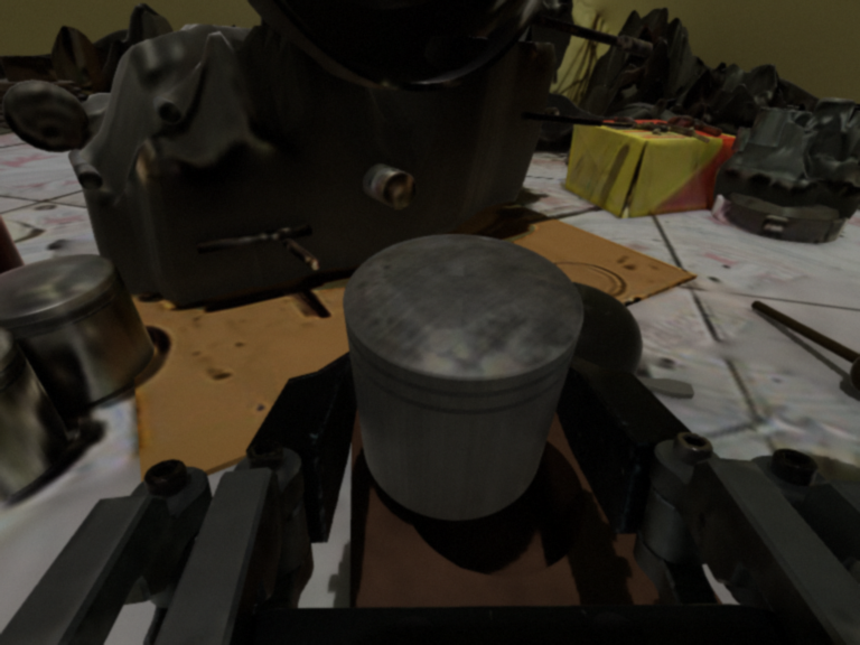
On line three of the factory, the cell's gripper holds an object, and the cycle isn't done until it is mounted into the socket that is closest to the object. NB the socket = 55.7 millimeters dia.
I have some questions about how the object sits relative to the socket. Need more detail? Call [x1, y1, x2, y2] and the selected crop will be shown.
[200, 135, 710, 645]
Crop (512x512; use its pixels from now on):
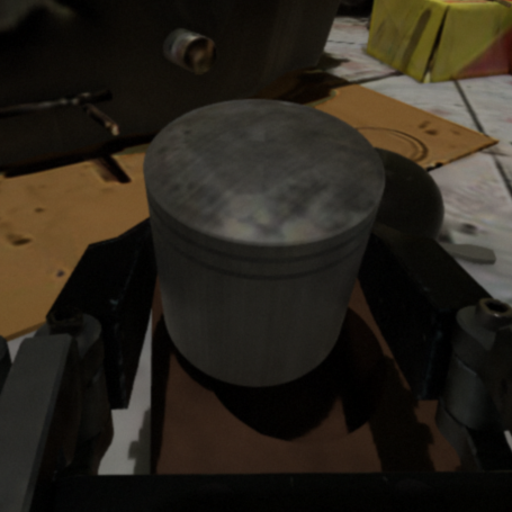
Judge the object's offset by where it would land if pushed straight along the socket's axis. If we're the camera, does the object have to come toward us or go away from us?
toward us
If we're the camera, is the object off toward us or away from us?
away from us
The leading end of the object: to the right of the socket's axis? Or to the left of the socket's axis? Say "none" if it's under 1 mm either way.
Left
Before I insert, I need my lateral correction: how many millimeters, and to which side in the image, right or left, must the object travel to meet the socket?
14.0 mm, right
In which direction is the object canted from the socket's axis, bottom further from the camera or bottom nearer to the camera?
Further
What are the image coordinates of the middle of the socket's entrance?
x=292, y=349
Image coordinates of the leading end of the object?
x=252, y=299
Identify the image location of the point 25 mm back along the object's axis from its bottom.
x=256, y=243
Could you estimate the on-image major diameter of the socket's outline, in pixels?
189
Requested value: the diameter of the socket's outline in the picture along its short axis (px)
154
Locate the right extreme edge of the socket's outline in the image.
x=387, y=366
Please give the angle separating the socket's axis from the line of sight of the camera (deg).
39
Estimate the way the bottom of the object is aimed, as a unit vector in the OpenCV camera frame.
[-0.01, 0.77, 0.64]
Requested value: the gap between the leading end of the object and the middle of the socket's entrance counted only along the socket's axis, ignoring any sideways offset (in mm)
12.3
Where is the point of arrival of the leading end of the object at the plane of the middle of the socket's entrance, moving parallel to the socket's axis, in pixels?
x=250, y=326
